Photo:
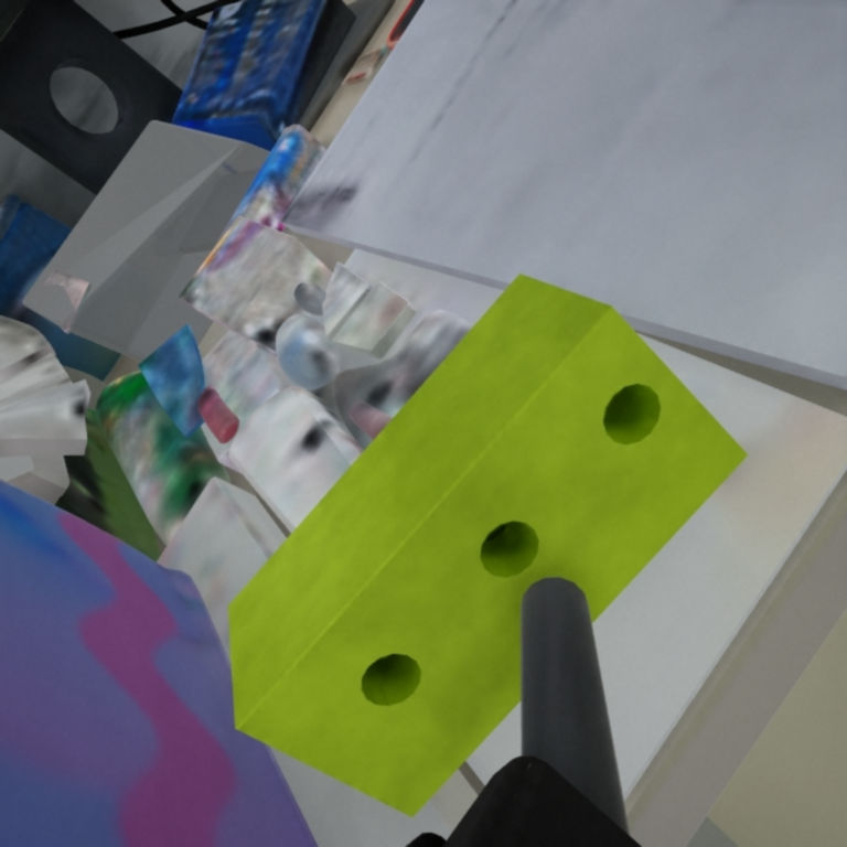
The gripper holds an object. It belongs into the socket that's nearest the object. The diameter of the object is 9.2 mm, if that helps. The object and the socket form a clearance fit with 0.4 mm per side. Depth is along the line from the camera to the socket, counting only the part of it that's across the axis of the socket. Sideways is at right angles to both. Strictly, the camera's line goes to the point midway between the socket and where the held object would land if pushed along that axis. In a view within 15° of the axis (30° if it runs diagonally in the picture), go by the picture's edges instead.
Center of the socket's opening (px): (509, 549)
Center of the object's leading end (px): (554, 604)
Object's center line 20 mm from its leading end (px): (562, 694)
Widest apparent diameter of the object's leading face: 67 px
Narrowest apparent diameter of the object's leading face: 58 px
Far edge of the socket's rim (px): (525, 569)
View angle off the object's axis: 29 degrees
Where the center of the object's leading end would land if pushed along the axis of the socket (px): (510, 549)
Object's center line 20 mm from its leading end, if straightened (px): (631, 700)
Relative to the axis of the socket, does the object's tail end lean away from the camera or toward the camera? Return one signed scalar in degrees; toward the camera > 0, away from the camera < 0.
17
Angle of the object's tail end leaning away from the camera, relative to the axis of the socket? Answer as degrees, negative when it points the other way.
-17
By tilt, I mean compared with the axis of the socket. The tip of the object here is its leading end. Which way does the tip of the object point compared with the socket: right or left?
Right
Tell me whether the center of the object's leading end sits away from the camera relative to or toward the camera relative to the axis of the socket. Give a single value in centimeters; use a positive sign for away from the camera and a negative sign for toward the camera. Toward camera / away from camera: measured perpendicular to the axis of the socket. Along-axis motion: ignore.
0.0
